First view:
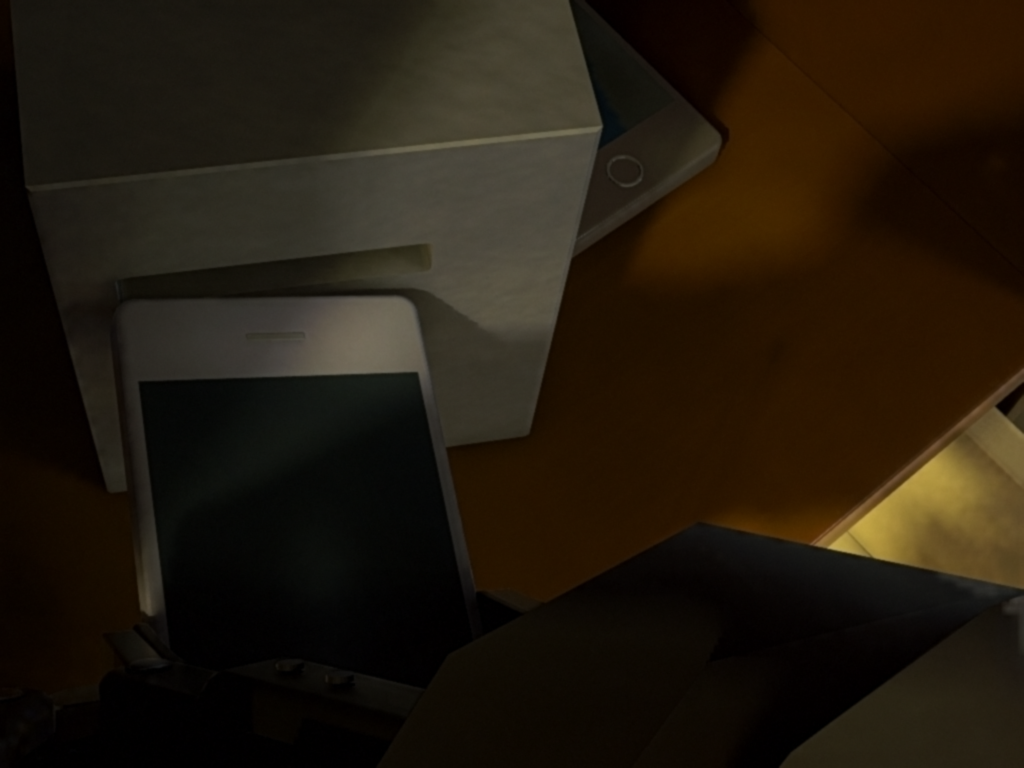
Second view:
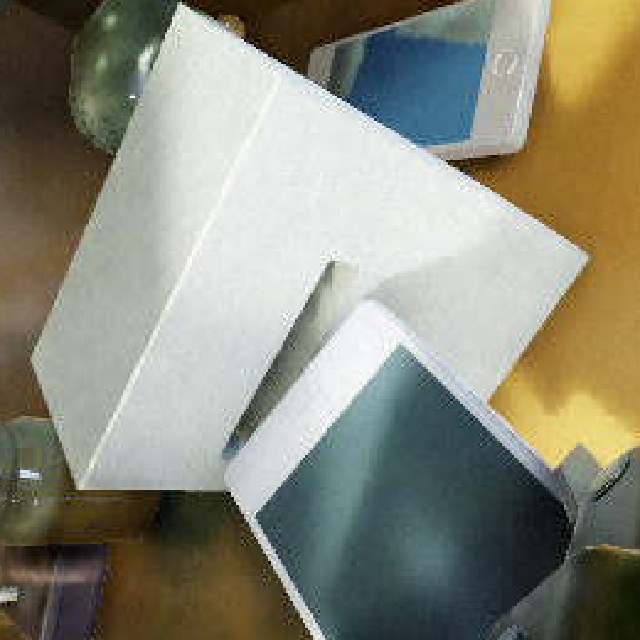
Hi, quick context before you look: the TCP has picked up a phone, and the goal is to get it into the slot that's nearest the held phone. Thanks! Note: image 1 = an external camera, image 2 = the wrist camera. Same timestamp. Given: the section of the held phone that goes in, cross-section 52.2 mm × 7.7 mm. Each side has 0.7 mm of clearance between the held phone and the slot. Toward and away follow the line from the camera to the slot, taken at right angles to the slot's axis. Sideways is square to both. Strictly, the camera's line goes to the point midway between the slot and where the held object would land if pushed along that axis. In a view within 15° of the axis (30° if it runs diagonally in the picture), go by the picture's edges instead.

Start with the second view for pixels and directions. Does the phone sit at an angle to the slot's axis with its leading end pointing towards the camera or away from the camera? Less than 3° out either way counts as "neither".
neither
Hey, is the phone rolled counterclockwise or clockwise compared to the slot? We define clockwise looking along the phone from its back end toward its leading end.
clockwise
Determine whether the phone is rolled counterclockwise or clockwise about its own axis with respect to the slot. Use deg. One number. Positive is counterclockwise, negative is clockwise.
-13
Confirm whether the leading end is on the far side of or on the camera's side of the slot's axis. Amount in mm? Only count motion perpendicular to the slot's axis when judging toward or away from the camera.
far side, 4.5 mm
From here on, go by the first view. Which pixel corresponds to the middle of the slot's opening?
(277, 274)
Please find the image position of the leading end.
(265, 305)
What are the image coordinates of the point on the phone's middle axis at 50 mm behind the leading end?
(310, 574)
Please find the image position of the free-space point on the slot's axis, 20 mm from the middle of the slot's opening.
(293, 377)
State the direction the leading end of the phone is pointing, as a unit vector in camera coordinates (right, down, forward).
[-0.21, -0.87, 0.45]
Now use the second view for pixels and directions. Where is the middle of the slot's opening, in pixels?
(286, 367)
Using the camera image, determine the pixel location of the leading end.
(301, 388)
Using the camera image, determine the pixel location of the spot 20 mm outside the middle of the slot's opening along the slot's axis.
(331, 425)
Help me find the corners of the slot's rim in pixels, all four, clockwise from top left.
(330, 258), (362, 269), (249, 460), (217, 459)
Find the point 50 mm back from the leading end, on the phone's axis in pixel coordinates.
(433, 558)
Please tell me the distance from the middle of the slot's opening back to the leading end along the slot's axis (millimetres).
3.5 mm
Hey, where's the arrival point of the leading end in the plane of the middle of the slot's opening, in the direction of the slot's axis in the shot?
(294, 379)
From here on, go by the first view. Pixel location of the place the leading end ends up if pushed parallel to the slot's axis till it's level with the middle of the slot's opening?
(263, 287)
